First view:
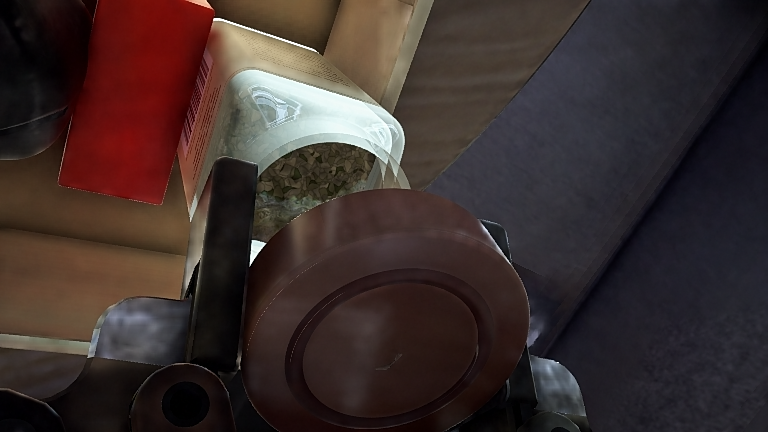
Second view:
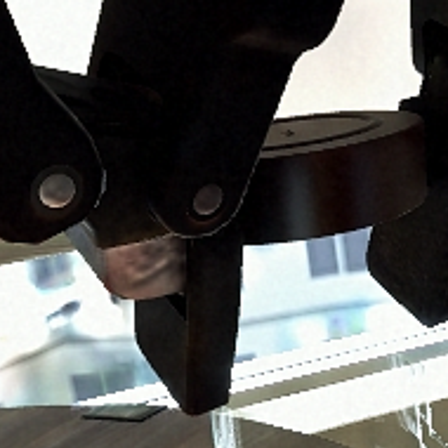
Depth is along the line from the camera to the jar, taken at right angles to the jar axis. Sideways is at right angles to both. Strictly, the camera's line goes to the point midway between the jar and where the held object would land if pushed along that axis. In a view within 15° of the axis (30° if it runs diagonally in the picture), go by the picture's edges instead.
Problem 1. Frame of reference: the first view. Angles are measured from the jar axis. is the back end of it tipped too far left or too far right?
left
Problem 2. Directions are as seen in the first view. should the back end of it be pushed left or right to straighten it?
right
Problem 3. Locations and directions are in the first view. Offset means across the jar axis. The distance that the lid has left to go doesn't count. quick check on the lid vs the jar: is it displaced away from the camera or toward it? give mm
away from the camera, 0.7 mm
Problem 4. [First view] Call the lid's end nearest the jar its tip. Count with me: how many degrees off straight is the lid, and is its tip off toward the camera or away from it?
3.2 degrees, toward the camera.
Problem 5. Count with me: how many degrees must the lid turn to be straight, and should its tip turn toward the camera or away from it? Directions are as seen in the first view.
3.2 degrees, away from the camera.
